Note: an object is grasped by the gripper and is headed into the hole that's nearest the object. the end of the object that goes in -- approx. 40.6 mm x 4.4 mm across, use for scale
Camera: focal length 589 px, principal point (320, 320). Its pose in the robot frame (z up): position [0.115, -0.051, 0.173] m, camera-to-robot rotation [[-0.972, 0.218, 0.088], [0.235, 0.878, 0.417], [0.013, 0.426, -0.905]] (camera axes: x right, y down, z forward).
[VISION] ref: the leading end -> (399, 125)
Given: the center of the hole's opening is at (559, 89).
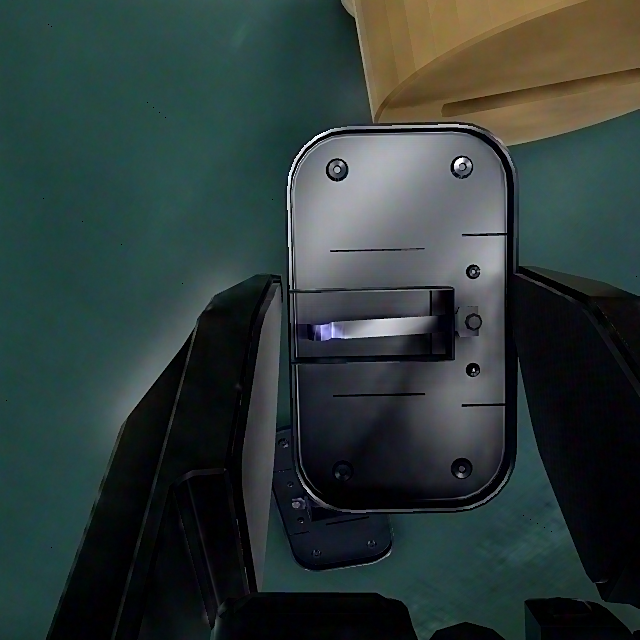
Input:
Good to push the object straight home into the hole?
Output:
Not yet. Swing the object's tail end 10 deg right and 3 deg toward the camera, pivoting on its leading end. Twist it 2 deg counterclockwise, as seen from its tail end. Move the object 28 mm right and 16 mm away from the camera. Then slide it straight in.
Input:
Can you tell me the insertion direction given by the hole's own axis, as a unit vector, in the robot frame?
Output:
[-0.05, -0.90, -0.44]
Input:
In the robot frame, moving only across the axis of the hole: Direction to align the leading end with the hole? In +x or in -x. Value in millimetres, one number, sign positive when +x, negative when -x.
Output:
-31
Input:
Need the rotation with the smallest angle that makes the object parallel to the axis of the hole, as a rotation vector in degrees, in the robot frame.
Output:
[6, -4, 8]
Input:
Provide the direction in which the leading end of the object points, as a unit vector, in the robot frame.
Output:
[-0.20, -0.92, -0.34]
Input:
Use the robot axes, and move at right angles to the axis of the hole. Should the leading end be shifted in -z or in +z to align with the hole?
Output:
-z
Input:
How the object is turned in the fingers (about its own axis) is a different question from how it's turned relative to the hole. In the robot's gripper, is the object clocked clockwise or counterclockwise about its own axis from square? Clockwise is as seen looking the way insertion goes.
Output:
clockwise
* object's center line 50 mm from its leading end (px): (402, 406)
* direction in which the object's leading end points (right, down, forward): [-0.02, -1.00, -0.09]
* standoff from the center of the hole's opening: 4 mm
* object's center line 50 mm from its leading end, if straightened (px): (448, 408)
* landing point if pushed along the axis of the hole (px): (396, 104)
